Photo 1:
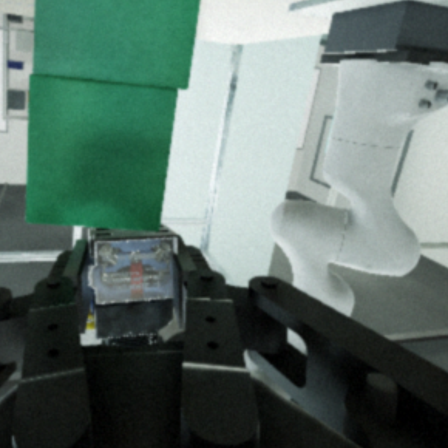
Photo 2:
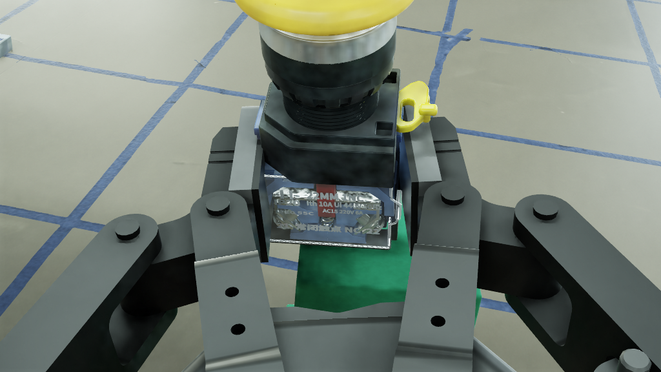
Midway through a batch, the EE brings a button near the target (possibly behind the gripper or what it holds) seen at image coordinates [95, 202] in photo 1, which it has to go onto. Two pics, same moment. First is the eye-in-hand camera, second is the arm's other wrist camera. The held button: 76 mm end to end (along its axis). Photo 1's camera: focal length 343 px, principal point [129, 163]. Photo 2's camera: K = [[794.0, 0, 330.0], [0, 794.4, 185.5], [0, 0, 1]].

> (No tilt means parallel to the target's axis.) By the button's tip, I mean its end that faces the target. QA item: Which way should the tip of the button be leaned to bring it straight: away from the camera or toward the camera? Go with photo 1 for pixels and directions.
The tip should be leaned 14° toward the camera.
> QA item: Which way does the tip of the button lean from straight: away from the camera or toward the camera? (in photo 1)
The tip leans 14° away from the camera.
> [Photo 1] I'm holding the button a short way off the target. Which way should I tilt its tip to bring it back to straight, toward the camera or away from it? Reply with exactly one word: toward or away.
toward
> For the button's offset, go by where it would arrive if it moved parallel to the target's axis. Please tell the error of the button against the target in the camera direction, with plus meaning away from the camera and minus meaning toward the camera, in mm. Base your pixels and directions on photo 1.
-3.7 mm
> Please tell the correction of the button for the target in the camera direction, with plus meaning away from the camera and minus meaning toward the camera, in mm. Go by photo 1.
+3.7 mm
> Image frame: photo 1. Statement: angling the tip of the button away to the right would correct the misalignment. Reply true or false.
true
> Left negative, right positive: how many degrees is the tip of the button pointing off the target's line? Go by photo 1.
-7°
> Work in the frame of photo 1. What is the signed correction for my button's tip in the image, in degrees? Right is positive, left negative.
7°
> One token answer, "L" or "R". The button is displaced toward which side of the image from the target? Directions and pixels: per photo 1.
R
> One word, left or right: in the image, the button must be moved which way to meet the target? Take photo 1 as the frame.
left
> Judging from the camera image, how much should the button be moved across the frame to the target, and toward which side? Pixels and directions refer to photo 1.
15.8 mm toward the left
